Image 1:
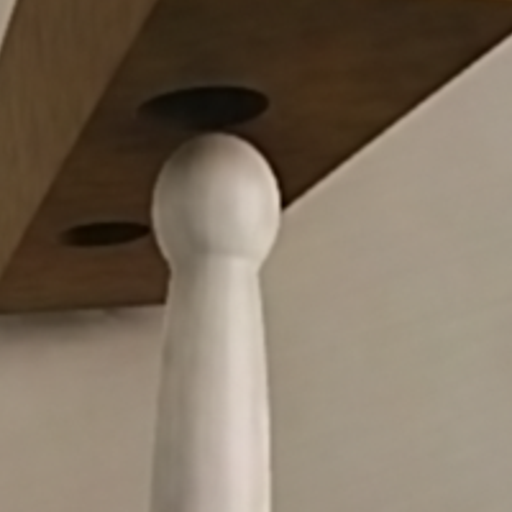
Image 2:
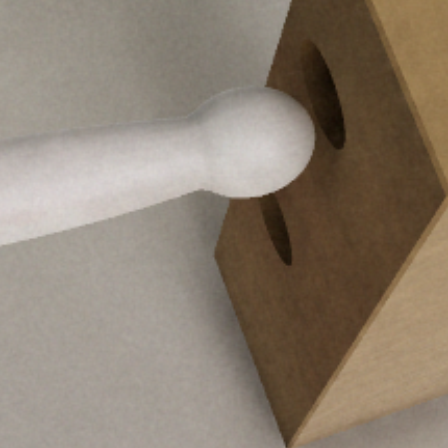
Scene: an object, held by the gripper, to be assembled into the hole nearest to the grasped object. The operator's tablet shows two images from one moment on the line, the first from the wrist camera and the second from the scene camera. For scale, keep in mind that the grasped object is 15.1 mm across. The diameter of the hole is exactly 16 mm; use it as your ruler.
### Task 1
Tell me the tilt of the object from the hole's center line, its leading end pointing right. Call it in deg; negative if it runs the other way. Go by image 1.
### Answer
7
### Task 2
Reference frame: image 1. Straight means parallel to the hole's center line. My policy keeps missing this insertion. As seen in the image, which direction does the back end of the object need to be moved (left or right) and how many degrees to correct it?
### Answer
Right, 7 degrees
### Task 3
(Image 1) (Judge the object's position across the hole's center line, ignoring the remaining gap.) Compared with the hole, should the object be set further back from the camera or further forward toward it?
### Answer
Further forward
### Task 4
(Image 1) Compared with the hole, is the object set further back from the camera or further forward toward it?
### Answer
Further back
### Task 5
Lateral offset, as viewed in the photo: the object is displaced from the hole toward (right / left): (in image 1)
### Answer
Right
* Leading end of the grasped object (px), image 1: x=217, y=135
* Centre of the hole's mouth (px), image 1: x=201, y=109
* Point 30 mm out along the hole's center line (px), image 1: x=228, y=360
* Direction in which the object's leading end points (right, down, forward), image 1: [0.03, -1.00, 0.02]
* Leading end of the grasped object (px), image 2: x=313, y=128
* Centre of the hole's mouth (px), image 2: x=322, y=93
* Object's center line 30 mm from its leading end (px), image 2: x=98, y=171
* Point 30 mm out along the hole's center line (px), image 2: x=112, y=160
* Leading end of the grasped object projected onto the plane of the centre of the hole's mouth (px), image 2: x=326, y=124
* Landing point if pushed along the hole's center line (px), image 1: x=215, y=121
